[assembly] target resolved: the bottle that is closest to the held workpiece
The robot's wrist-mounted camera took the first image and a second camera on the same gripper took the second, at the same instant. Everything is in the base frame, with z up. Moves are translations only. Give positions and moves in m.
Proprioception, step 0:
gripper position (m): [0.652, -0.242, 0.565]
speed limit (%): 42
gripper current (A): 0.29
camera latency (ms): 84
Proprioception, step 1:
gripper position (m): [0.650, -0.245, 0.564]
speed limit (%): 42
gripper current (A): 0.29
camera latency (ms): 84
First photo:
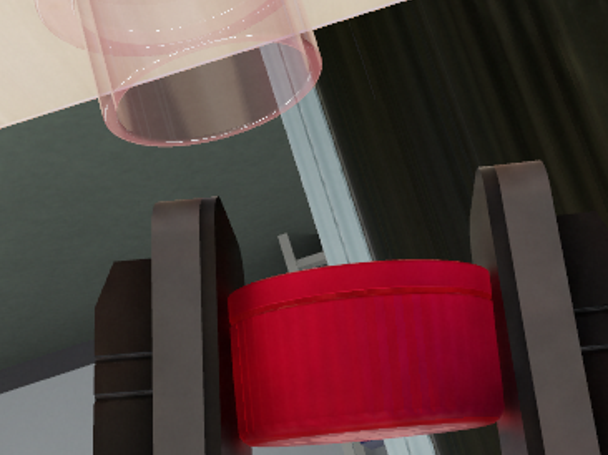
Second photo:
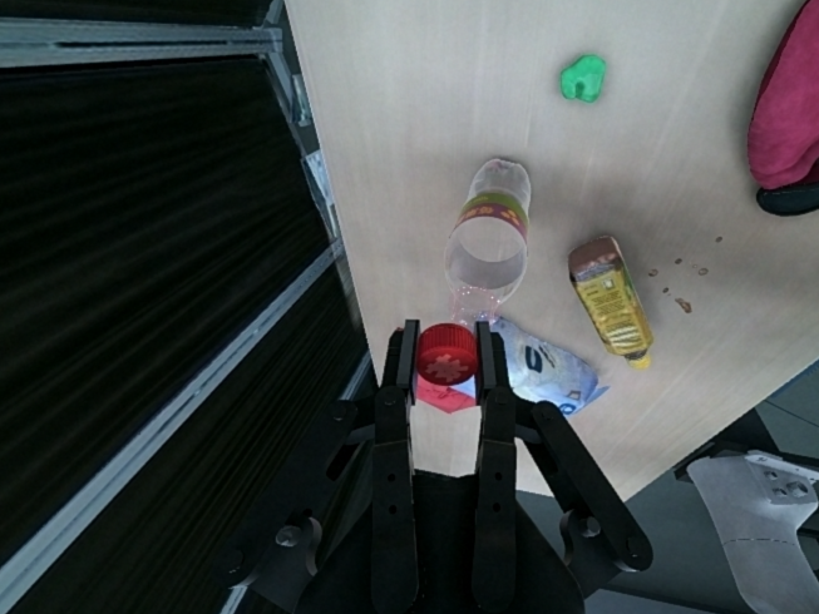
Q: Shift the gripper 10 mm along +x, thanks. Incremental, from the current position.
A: [0.010, 0.000, 0.000]
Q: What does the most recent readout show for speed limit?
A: 42%
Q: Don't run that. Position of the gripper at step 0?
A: [0.652, -0.242, 0.565]
